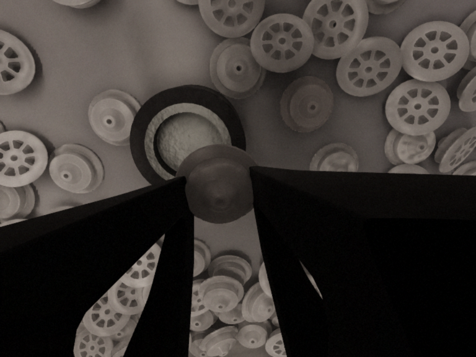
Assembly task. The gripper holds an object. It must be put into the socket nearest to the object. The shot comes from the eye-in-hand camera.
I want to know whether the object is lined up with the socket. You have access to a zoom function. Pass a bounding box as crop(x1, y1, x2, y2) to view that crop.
crop(90, 30, 340, 280)
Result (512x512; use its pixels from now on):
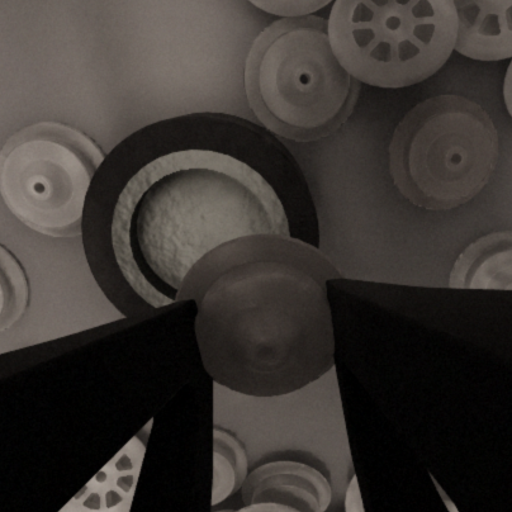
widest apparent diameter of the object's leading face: 179 px
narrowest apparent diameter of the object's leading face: 158 px

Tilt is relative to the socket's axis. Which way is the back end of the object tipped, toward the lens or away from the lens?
Away from the lens
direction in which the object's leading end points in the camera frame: [-0.07, -0.45, 0.89]

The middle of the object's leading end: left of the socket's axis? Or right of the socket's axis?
right

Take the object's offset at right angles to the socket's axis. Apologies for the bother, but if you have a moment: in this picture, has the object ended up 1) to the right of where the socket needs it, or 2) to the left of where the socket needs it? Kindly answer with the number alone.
1

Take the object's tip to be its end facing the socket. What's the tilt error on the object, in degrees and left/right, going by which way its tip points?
3° left

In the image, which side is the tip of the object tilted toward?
Left
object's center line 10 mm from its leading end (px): [266, 349]
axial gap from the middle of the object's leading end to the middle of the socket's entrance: 37 mm
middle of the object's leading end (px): [265, 316]
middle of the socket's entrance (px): [201, 241]
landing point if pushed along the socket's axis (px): [268, 252]
